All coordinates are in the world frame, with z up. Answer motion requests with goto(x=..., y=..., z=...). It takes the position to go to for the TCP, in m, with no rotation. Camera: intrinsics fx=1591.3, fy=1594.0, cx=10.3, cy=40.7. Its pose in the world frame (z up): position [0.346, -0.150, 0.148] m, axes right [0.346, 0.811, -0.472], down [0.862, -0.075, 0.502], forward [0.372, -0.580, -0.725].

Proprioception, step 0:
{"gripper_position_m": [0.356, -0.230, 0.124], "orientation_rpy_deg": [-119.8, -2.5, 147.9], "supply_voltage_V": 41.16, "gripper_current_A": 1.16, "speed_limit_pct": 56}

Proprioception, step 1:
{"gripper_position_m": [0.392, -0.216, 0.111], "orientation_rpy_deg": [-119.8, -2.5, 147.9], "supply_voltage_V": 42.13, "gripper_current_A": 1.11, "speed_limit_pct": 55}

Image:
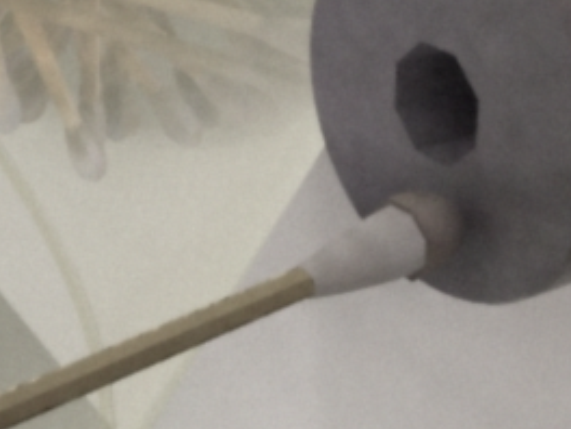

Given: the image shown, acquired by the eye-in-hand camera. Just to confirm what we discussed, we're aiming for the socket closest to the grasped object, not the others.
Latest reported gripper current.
1.11 A
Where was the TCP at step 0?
[0.356, -0.230, 0.124]
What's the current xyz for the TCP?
[0.392, -0.216, 0.111]
